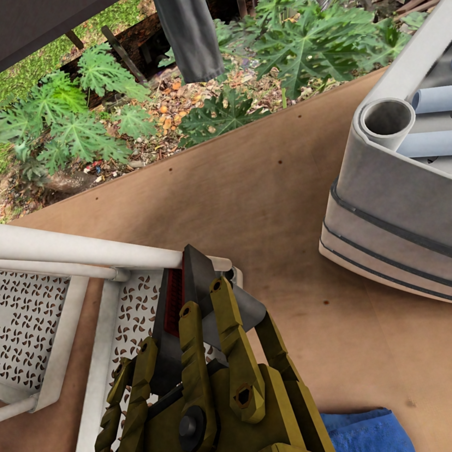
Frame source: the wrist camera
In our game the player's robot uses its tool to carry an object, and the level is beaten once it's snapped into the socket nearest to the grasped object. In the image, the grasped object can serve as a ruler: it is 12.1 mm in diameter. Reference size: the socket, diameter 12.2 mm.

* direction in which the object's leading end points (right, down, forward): [0.46, 0.19, 0.87]
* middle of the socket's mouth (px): (227,274)
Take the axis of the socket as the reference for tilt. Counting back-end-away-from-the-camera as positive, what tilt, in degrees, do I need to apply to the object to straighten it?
-7.6 degrees
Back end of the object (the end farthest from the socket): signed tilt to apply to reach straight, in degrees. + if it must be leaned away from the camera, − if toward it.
-7.6°
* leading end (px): (226,264)
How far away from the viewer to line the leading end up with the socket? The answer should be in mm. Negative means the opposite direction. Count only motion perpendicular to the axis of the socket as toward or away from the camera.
0.2
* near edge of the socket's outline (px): (233,276)
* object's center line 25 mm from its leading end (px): (213,263)
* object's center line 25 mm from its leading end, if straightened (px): (218,261)
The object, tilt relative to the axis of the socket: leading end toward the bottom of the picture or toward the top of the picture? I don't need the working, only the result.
up
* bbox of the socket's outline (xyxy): [222, 268, 233, 280]
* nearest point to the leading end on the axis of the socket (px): (223,272)
